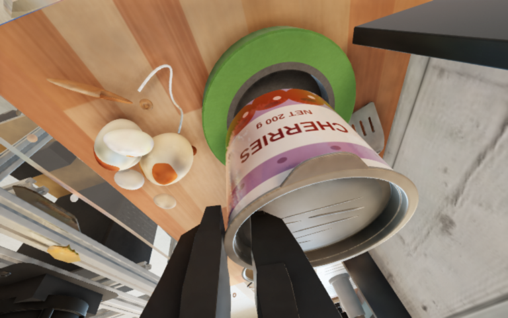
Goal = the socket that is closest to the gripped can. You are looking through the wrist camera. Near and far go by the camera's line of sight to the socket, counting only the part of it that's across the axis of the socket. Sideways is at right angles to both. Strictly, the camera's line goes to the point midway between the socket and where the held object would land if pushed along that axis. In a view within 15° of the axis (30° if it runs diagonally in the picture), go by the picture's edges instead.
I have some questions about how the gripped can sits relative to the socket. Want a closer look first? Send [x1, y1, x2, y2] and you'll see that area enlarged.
[200, 10, 440, 250]
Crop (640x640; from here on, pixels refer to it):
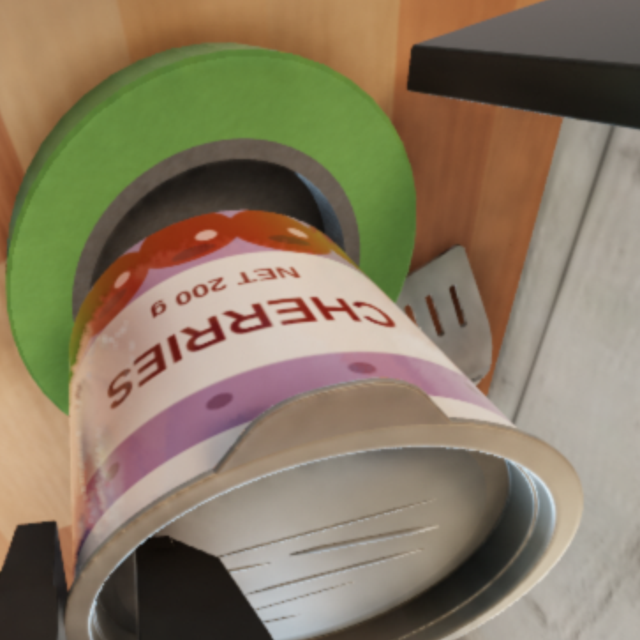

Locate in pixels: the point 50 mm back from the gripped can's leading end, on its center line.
(303, 575)

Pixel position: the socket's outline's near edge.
(154, 187)

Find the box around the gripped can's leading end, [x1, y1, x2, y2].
[69, 211, 364, 459]

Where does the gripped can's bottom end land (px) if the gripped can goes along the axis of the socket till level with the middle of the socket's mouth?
(188, 304)

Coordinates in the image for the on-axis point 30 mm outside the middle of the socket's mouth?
(265, 370)

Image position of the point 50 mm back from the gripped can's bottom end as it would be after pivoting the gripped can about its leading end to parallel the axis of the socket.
(331, 565)

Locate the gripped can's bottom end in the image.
(217, 358)

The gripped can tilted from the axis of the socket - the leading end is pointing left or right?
Right

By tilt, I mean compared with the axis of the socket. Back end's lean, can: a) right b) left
b

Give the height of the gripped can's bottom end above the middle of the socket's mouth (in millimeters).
23.9 mm

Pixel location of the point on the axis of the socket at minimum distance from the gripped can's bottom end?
(254, 353)

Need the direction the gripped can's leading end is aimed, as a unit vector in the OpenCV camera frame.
[-0.12, -0.65, 0.75]

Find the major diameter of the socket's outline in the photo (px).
275 px

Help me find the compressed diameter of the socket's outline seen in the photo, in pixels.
224 px

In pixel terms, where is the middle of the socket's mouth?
(219, 301)

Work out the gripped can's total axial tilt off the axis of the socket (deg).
5°
